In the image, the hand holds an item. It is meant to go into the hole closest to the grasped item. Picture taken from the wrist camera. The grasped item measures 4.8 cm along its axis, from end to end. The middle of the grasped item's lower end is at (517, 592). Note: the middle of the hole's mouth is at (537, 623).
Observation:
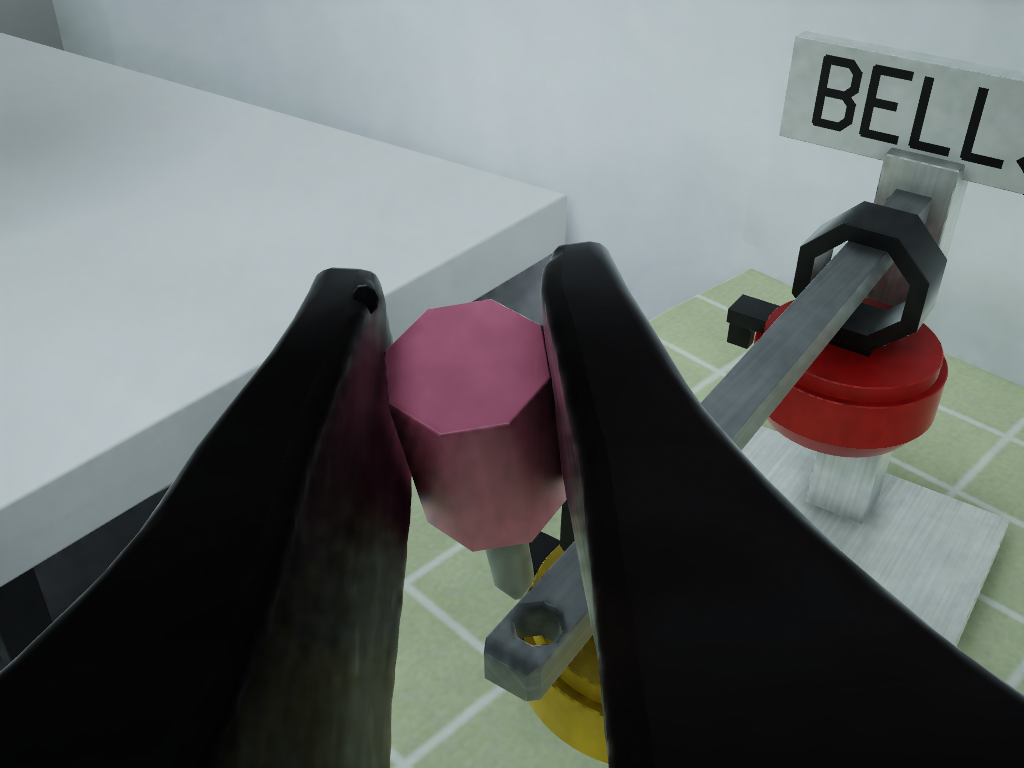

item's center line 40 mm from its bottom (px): (477, 412)
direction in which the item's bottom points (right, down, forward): [0.10, 0.60, 0.80]
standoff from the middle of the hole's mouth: 10 mm
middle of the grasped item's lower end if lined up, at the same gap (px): (539, 569)
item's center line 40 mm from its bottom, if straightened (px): (523, 327)
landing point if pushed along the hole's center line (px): (516, 647)
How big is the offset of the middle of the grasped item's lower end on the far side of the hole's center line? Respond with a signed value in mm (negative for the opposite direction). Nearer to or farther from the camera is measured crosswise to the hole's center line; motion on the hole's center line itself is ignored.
-4
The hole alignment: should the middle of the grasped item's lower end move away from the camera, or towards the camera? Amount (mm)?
away, 4 mm
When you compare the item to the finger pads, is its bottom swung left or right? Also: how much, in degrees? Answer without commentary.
0 deg
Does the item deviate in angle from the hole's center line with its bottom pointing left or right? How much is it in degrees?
right, 6 deg
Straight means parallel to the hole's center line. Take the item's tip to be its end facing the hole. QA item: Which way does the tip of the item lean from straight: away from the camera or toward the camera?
The tip leans 18° away from the camera.
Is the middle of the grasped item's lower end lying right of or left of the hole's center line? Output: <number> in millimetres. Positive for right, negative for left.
-3
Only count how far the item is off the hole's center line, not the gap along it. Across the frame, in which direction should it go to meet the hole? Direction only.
right
